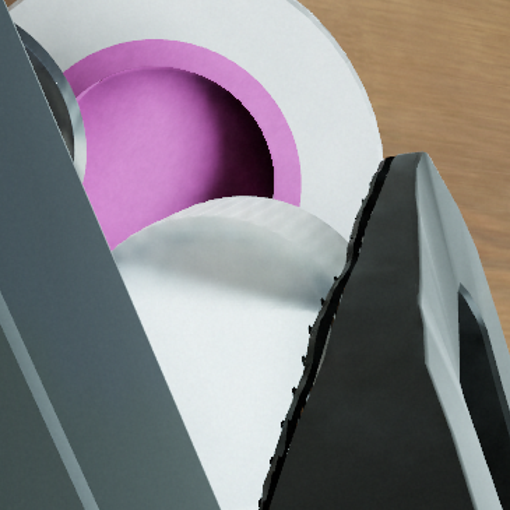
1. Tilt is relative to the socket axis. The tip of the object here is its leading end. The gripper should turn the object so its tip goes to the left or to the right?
So the tip goes to the left.
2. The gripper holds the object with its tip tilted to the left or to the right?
The tip is tilted to the right.
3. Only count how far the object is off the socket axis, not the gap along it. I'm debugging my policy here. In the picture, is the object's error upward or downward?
Downward
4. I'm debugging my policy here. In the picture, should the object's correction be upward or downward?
Upward
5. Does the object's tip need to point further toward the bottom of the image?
No
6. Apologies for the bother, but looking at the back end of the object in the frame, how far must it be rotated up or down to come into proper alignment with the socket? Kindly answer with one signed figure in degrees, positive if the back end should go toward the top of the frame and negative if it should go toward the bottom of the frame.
-3.6°
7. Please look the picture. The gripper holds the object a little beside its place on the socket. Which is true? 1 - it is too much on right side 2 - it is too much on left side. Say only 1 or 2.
1
